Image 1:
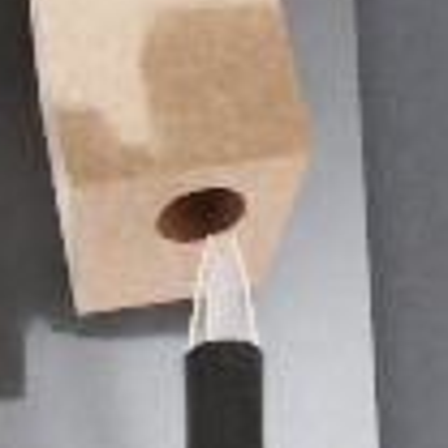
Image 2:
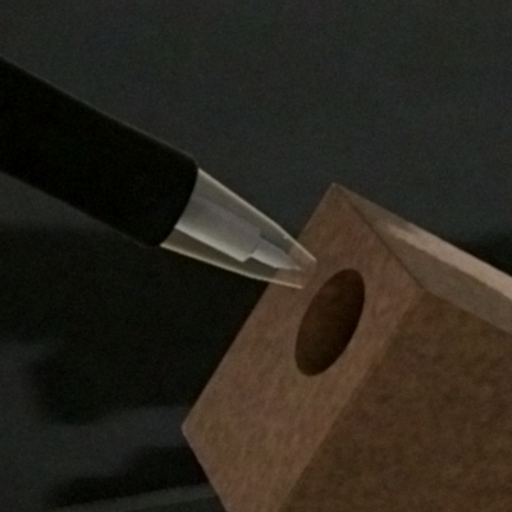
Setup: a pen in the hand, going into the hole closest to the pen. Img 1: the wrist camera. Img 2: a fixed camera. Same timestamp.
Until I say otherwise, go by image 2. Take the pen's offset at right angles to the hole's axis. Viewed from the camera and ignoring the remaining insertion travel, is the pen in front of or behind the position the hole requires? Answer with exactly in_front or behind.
in_front
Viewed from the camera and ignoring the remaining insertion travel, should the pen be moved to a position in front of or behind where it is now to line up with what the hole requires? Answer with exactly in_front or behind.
behind
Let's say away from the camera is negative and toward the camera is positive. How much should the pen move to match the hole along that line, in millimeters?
-2.2 mm
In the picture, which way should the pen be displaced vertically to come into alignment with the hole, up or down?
Down
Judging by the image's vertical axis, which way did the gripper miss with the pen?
Up
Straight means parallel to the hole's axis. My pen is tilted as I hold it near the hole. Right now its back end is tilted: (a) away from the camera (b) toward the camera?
a
